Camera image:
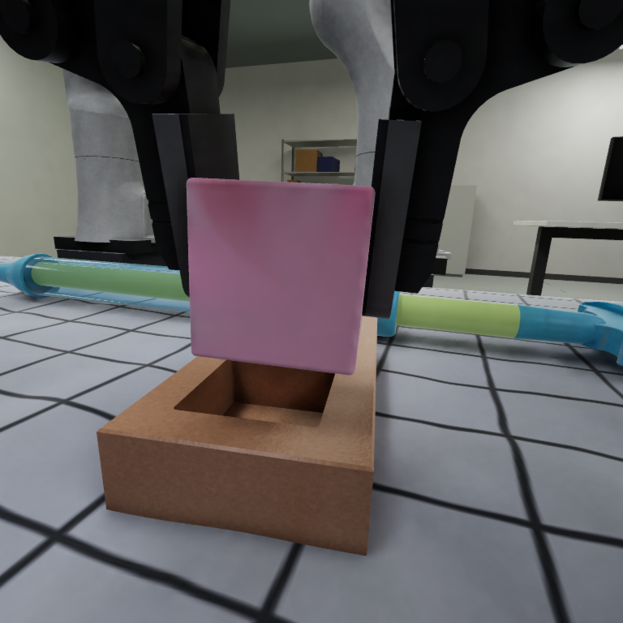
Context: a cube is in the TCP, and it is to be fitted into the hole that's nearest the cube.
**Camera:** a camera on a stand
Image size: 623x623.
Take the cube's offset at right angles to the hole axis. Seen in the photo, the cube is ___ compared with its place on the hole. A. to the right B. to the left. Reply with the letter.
A
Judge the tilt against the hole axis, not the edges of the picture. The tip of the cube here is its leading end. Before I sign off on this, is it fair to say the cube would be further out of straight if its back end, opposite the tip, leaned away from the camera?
No
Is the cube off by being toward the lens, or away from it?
Toward the lens, 10.2 mm.
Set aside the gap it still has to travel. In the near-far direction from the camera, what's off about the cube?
It's too near the camera.
